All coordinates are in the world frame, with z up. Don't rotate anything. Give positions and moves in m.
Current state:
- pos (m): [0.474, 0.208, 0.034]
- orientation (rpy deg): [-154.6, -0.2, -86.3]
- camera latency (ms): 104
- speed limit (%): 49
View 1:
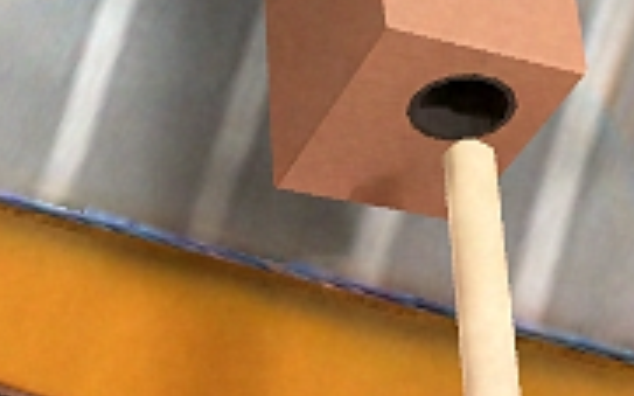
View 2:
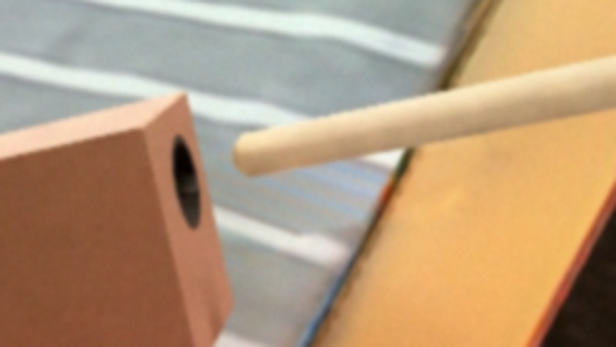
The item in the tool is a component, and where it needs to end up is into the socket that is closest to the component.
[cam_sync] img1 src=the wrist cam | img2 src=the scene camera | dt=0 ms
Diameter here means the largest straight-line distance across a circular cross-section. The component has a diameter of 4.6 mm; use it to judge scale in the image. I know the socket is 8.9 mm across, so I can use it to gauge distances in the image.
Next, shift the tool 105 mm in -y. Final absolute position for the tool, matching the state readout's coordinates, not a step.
[0.474, 0.103, 0.034]
